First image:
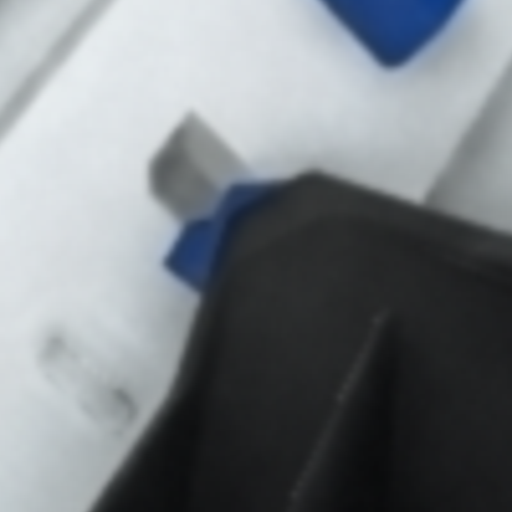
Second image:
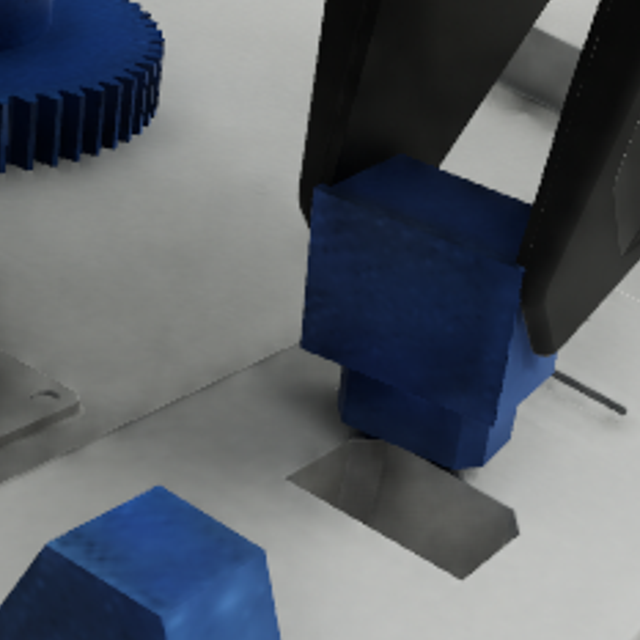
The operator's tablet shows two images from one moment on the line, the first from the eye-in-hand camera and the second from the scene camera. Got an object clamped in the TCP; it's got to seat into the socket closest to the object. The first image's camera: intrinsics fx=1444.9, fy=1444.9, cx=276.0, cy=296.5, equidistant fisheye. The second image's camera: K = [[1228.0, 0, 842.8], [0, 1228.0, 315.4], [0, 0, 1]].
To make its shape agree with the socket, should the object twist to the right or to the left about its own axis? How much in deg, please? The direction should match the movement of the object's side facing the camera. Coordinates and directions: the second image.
left, 5°
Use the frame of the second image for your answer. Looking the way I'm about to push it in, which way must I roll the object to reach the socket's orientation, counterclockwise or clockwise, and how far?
Clockwise, 5°.
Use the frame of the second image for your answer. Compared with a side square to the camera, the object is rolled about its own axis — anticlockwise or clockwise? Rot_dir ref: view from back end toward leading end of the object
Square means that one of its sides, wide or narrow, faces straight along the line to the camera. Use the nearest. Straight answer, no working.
clockwise
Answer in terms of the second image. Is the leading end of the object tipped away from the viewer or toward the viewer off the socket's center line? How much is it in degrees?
away, 1°
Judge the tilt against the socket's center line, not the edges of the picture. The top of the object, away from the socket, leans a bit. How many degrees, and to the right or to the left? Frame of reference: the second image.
4° to the left
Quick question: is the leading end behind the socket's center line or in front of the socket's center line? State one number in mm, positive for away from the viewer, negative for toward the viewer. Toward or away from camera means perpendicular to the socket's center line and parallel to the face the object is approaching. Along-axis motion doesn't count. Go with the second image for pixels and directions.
+9.3
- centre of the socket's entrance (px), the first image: [221, 198]
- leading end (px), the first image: [224, 276]
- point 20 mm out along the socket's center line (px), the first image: [321, 193]
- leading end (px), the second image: [419, 427]
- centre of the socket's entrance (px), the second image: [412, 499]
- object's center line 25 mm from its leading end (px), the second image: [451, 213]
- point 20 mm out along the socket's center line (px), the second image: [454, 328]
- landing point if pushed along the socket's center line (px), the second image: [416, 440]
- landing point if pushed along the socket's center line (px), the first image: [217, 275]
